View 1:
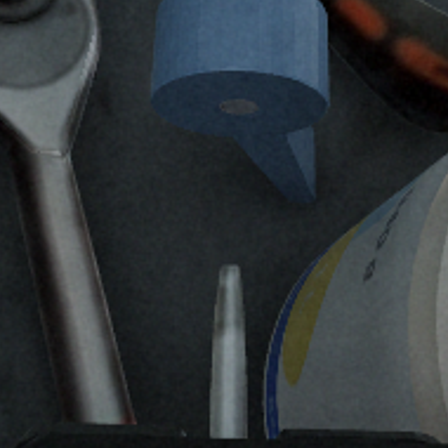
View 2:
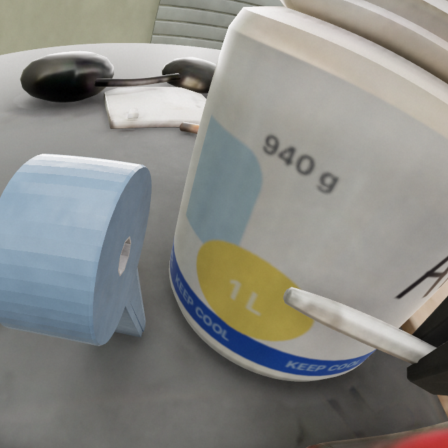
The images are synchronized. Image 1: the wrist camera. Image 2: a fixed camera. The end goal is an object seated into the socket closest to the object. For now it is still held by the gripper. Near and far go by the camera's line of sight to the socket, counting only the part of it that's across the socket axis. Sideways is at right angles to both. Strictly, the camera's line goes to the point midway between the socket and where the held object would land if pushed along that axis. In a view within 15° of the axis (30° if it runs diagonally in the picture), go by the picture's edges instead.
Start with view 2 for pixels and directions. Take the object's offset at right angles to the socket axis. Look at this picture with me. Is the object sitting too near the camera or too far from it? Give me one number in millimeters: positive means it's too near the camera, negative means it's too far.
+2 mm
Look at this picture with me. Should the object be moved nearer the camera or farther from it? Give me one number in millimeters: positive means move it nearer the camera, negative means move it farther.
-2 mm
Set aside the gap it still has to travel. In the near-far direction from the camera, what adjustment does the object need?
Move it farther from the camera.
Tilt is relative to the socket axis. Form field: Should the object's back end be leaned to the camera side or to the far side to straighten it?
The back end should be leaned 8° to the camera side.
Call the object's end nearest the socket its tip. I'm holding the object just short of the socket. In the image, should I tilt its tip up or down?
Down
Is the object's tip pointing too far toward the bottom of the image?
No
